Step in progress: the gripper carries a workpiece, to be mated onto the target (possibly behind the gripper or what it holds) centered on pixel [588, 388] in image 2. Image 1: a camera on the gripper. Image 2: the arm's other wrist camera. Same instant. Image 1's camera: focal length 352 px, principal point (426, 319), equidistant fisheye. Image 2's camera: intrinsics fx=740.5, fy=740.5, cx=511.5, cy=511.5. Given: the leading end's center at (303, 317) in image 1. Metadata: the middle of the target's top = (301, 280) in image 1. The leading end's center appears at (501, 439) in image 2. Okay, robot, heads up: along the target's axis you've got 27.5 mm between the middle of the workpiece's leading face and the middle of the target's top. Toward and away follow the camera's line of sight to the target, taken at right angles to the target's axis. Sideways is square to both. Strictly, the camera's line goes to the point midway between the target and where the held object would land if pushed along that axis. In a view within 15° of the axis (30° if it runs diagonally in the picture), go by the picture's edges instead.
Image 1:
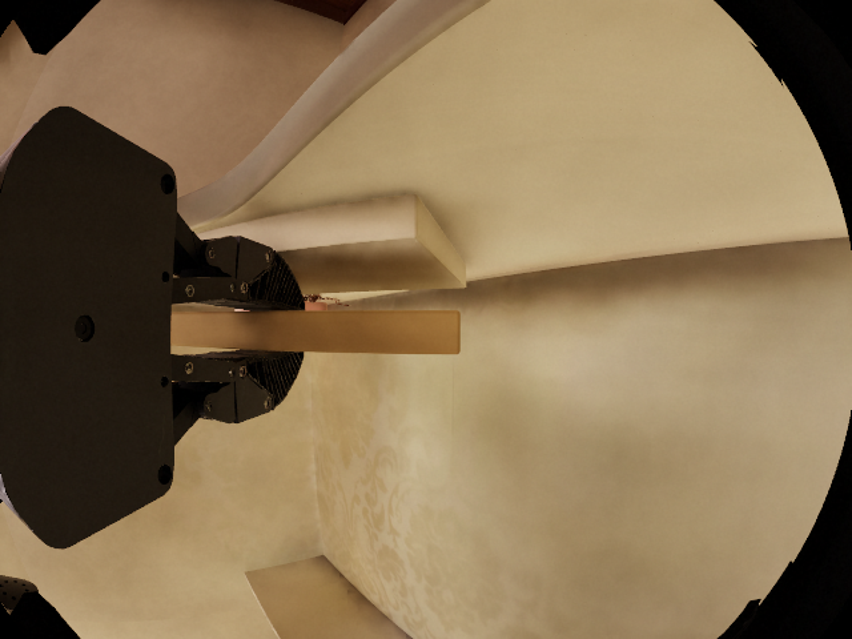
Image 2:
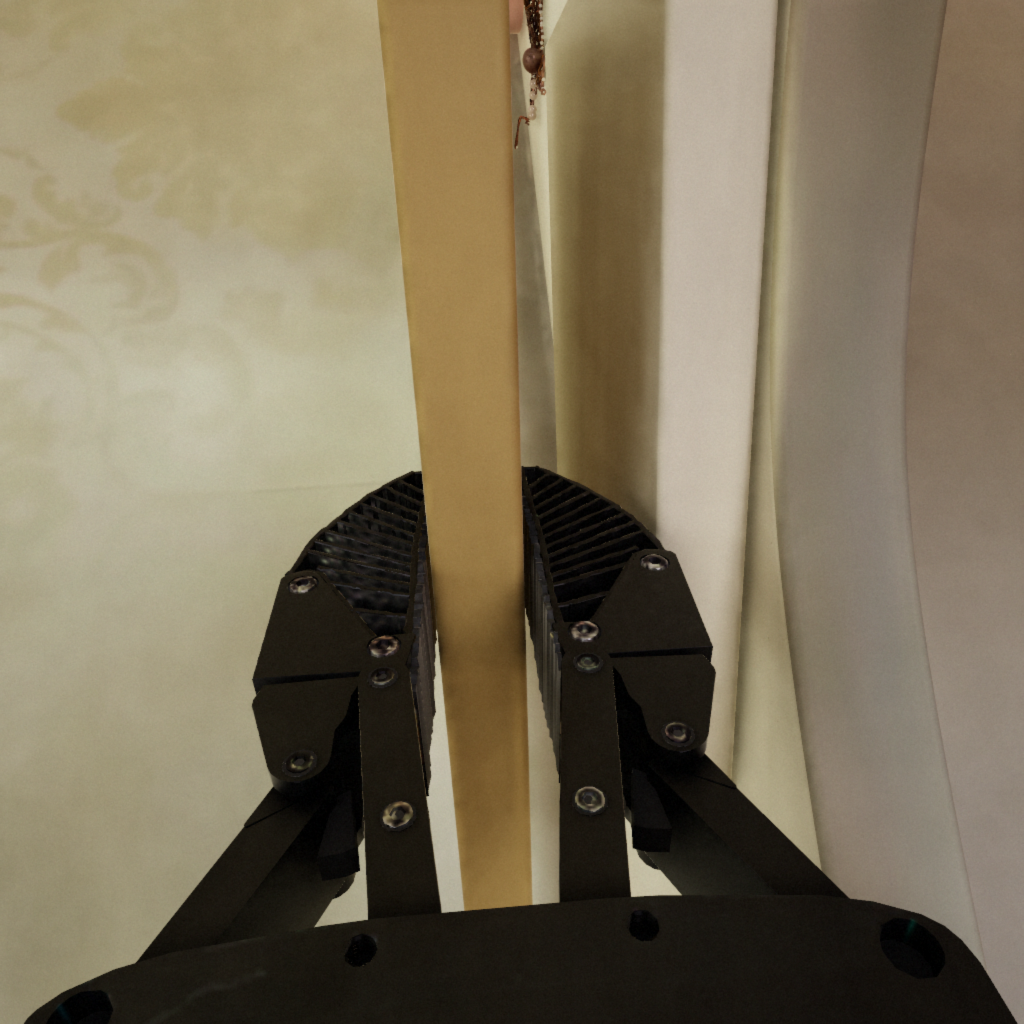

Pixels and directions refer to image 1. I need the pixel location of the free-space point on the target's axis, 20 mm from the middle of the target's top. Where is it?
(300, 307)

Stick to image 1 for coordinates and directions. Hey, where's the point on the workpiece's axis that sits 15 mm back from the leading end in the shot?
(302, 339)

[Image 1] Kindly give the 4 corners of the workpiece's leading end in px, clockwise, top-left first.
(115, 312), (460, 309), (457, 320), (243, 320)

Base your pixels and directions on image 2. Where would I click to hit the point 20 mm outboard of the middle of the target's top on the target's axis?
(522, 392)

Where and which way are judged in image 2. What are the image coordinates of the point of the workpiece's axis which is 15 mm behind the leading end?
(449, 442)

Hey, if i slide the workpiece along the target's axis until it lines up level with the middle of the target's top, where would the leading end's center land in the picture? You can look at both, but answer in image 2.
(596, 432)

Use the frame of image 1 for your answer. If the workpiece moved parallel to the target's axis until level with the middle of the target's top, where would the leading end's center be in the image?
(304, 276)

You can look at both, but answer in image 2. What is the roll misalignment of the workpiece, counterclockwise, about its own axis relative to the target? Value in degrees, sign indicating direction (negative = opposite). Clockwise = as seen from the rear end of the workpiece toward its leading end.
-9

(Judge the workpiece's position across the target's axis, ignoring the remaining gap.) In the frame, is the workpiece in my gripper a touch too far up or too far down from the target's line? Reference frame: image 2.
down

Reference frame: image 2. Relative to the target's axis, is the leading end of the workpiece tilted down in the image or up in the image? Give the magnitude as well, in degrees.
Down, 1°

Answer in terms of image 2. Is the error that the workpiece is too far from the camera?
No

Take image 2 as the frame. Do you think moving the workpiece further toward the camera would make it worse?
Yes

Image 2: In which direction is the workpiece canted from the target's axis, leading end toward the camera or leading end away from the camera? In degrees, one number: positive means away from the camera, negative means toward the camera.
-1

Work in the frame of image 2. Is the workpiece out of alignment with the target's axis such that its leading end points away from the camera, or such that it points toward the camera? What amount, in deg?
Toward, 1°

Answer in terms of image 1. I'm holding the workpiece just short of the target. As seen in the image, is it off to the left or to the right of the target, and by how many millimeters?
To the right, 2.0 mm

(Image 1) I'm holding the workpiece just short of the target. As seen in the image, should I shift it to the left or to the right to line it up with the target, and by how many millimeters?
To the left, 2.0 mm

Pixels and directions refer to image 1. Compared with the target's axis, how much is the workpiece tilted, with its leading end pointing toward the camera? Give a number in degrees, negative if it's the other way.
+1

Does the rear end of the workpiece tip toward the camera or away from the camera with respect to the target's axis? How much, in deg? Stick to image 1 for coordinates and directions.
Away, 1°
